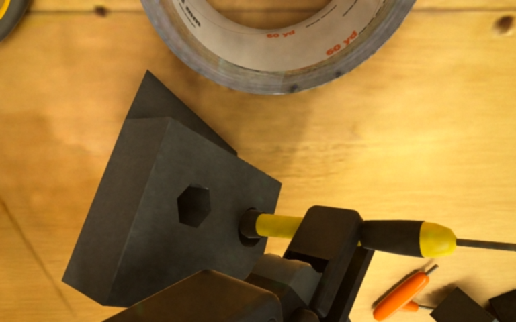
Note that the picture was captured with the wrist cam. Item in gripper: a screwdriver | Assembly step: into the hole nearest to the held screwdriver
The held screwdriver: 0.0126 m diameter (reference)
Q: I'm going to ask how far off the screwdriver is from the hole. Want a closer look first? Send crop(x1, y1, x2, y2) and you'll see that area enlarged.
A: crop(220, 170, 320, 270)
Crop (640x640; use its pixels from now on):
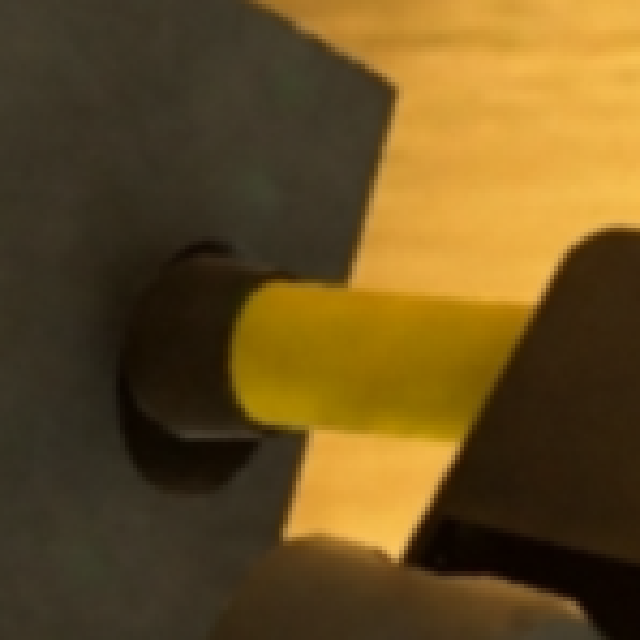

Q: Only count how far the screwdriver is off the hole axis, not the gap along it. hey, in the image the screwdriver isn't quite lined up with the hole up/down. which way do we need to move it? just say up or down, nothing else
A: down

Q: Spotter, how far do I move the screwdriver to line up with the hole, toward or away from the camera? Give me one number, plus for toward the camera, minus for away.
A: -4.4 mm

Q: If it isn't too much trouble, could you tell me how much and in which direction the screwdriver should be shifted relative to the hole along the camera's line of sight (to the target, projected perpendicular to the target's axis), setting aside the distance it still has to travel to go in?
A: 4.4 mm away from the camera

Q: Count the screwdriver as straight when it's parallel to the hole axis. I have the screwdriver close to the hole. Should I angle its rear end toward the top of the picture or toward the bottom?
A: Bottom

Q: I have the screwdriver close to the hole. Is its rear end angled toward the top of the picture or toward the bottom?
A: Top
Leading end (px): x=175, y=344
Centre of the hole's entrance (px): x=204, y=368
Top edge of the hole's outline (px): x=230, y=239
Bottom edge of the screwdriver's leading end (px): x=163, y=431
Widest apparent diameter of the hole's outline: 264 px
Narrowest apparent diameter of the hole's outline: 164 px
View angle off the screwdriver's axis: 49°
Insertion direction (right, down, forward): [-0.77, -0.04, 0.64]
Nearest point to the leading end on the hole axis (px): x=210, y=369
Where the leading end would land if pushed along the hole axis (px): x=169, y=343
